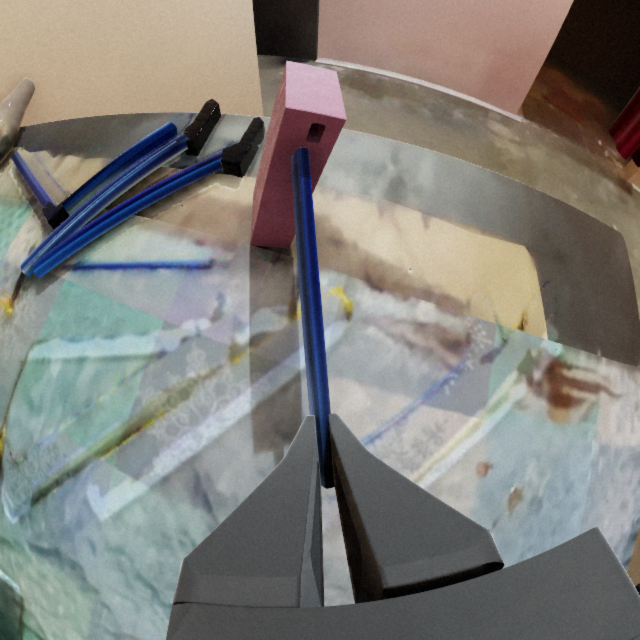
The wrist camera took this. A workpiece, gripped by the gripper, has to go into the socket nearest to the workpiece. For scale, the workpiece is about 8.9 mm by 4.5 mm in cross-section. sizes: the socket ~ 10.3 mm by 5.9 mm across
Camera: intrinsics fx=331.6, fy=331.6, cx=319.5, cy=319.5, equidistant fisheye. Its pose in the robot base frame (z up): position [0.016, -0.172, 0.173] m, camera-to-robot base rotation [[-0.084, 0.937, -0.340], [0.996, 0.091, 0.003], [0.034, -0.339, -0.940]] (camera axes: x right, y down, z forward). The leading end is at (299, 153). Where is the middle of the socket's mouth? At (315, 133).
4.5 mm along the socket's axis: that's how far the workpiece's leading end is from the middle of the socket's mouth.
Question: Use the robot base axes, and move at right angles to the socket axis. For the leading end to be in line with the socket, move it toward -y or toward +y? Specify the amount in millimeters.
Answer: +y, 6.5 mm
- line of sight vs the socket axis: 38°
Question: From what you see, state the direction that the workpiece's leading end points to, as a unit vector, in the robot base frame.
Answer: [-0.96, -0.17, 0.24]
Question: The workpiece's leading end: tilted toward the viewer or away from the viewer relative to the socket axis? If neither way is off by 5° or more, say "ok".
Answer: toward
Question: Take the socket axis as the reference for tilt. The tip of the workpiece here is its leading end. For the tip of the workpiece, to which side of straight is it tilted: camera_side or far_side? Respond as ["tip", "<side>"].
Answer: ["tip", "camera_side"]
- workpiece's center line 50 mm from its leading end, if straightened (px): (303, 256)
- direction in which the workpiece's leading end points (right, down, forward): [-0.08, -0.99, 0.10]
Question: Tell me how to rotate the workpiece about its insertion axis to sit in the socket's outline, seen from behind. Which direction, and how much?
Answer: Counterclockwise, 9 degrees
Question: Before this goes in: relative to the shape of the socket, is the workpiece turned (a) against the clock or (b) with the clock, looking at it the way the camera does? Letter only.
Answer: b
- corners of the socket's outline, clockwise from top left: (312, 122), (326, 125), (318, 143), (305, 141)
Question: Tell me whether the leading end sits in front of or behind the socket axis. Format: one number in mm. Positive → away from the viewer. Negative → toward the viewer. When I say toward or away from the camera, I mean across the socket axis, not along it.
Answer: +6.6
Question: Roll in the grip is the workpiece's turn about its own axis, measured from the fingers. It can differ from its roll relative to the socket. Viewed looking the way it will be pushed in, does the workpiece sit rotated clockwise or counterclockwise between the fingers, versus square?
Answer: clockwise
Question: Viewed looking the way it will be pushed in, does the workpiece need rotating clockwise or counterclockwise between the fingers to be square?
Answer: counterclockwise
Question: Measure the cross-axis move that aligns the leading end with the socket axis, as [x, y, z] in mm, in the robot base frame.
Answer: [-1.0, 6.5, 6.9]
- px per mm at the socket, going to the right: 2.5
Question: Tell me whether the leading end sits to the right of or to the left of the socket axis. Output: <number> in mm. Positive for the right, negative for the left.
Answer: -6.9
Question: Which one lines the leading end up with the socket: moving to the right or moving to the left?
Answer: right
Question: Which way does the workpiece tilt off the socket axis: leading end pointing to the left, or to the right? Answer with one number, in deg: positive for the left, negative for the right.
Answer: +1
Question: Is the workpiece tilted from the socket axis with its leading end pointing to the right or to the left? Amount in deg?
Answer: left, 1°
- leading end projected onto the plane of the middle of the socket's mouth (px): (299, 146)
